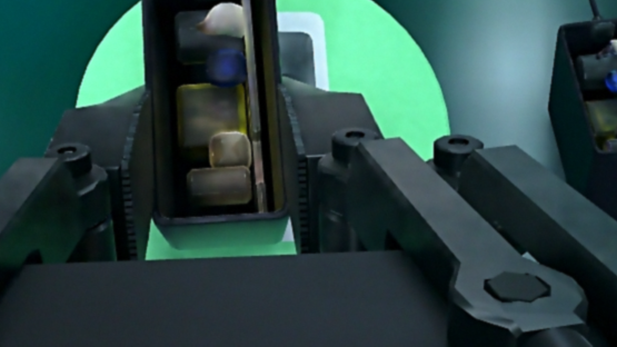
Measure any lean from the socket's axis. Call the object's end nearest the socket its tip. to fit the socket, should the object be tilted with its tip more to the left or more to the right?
left
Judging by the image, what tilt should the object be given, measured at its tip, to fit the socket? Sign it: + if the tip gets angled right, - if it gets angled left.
-2°
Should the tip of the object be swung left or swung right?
It should be swung left.
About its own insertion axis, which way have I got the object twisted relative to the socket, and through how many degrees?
Counterclockwise, through 3 degrees.
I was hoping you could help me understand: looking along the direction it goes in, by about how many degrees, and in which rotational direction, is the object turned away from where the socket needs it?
3° counterclockwise
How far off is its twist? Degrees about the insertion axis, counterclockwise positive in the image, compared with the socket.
+3
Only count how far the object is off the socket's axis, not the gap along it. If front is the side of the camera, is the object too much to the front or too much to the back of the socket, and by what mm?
Too much to the front, 14 mm.
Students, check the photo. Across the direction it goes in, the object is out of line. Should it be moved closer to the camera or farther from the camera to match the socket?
Farther
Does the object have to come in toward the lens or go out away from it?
out
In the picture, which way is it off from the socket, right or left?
left
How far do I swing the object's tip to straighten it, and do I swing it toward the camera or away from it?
11°, toward the camera
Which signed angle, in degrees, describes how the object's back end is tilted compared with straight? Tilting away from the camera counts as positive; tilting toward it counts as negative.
-11°
